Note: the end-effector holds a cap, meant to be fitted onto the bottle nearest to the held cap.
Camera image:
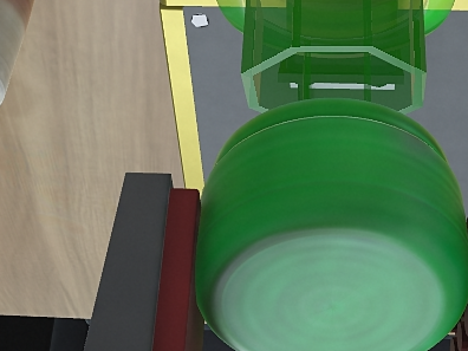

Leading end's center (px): (331, 184)
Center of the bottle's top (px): (334, 90)
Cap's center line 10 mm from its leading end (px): (332, 252)
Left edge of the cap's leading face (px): (211, 184)
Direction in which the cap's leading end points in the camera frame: [-0.01, -0.60, 0.80]
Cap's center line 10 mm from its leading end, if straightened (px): (330, 268)
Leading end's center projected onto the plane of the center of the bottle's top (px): (332, 82)
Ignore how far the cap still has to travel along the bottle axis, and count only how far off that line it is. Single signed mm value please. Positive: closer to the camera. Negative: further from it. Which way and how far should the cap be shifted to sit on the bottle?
-2.2
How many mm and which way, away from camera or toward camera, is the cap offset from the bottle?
2.2 mm toward the camera.
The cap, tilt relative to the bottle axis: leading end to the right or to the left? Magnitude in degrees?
Left, 1°
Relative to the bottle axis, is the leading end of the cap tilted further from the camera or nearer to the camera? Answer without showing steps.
Further
